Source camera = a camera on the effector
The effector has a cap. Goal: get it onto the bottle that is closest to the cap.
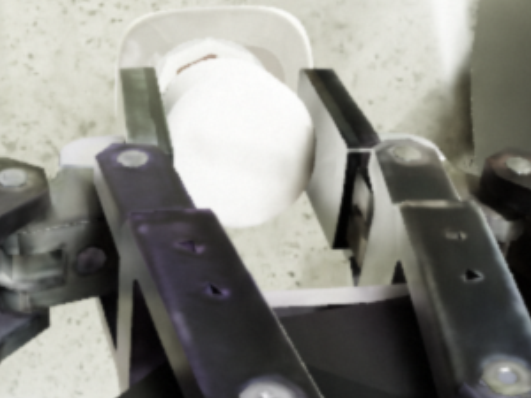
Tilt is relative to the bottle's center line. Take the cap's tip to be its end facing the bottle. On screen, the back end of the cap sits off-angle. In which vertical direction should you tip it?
Up
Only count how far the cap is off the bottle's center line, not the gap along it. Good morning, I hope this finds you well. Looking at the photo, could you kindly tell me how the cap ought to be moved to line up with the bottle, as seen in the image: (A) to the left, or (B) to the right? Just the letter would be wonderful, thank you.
A
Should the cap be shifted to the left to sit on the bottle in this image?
Yes
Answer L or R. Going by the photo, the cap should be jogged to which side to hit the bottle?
L
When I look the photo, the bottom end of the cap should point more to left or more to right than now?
right
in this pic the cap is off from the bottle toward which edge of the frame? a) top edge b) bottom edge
b
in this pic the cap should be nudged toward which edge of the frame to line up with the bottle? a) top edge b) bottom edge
a
